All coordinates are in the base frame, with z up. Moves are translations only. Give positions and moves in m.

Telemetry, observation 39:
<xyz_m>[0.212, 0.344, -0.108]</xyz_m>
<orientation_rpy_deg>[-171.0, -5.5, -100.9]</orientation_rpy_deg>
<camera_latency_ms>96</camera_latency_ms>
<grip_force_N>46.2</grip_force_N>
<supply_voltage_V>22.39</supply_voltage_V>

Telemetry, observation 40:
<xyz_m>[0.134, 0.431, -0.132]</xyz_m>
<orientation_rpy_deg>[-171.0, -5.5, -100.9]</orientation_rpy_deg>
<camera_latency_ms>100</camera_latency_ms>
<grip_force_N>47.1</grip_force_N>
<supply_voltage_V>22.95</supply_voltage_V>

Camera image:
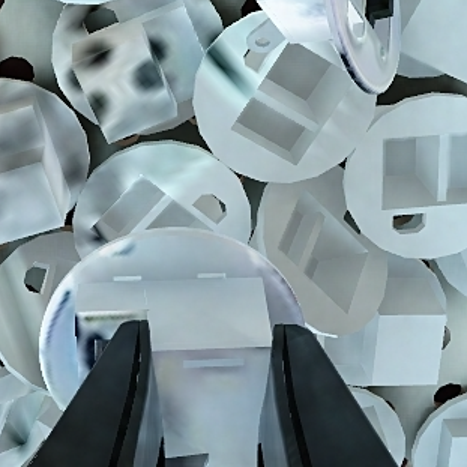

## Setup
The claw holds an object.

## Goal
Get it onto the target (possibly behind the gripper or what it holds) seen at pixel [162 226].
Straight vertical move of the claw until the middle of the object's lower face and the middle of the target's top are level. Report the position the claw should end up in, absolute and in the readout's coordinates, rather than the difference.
[0.134, 0.431, -0.179]

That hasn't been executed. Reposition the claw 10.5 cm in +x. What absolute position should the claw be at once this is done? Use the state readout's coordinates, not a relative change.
[0.239, 0.431, -0.132]

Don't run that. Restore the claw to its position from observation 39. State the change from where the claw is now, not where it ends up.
[0.078, -0.087, 0.024]
